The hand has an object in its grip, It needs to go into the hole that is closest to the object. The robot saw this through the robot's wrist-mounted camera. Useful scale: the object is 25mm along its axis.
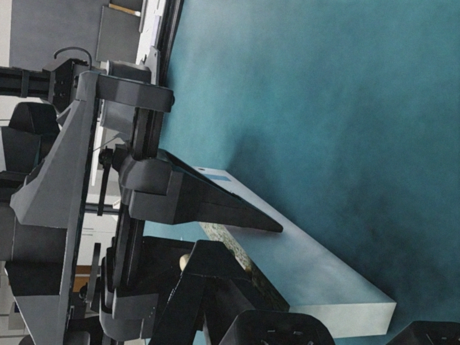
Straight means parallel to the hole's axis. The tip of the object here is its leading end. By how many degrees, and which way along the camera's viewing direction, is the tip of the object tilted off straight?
6° away from the camera
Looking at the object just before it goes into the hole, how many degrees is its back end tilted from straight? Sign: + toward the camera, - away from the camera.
+6°
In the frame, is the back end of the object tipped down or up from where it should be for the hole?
down
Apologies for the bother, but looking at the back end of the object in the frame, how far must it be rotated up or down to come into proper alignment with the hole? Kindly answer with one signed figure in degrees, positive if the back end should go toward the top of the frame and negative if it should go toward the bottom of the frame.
+9°
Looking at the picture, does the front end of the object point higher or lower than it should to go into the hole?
higher
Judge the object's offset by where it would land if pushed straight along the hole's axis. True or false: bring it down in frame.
True
